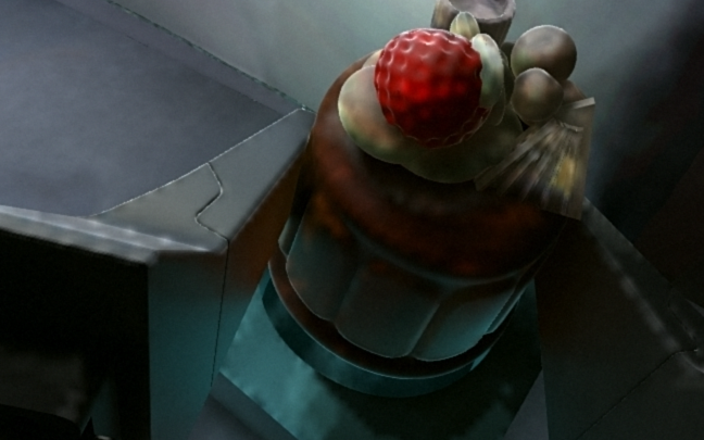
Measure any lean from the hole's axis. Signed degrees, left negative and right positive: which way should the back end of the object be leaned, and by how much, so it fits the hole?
-4°

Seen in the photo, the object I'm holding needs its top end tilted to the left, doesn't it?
Yes

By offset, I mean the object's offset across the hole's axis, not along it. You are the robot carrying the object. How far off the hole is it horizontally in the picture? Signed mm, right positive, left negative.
+0.8 mm

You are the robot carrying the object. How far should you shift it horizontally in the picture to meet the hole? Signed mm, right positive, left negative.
-0.8 mm
